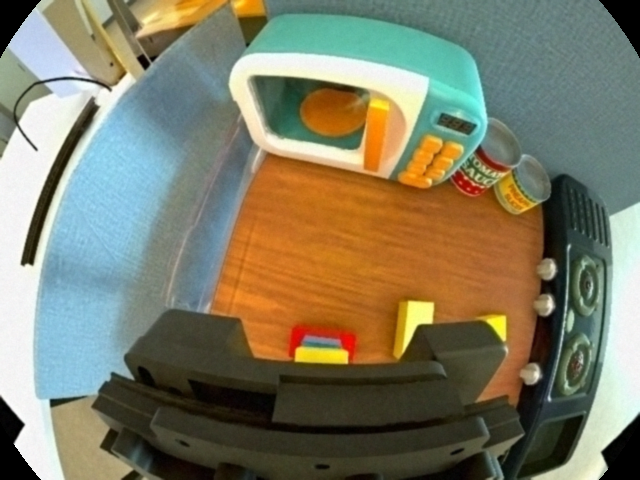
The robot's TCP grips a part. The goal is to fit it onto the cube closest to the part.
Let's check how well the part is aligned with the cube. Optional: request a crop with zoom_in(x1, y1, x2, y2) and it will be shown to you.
zoom_in(290, 300, 390, 400)
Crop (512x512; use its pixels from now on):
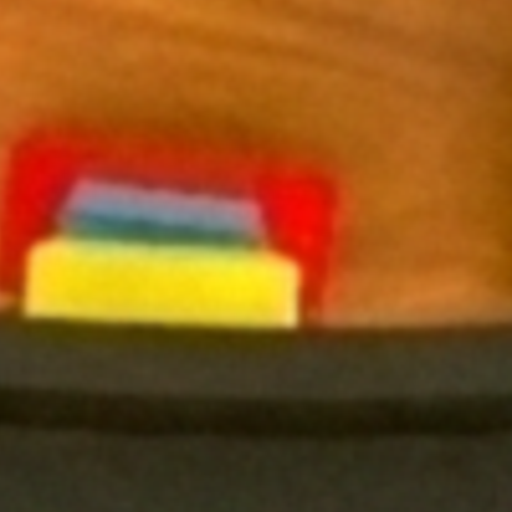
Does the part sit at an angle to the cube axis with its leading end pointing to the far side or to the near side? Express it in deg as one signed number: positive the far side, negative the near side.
10
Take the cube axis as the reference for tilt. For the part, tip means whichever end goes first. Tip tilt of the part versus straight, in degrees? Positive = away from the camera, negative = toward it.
+10°
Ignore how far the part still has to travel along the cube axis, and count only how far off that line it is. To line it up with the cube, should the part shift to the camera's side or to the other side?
the camera's side
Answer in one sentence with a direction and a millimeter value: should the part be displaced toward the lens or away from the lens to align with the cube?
It should be displaced 2 mm toward the lens.
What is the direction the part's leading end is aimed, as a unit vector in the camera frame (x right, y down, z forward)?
[-0.01, 0.38, 0.92]
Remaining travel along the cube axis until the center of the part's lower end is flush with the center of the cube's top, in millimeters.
Hard to tell from nearly end-on: about 4 to 24 mm. A side view would settle it.
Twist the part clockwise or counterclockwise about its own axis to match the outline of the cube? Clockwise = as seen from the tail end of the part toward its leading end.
Clockwise
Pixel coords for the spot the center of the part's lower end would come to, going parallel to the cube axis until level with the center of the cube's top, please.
(155,333)
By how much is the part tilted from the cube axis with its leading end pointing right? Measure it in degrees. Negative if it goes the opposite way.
-1
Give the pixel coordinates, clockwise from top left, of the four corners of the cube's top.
(58,207), (269,235), (239,428), (31,401)
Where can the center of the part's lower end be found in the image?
(154,350)
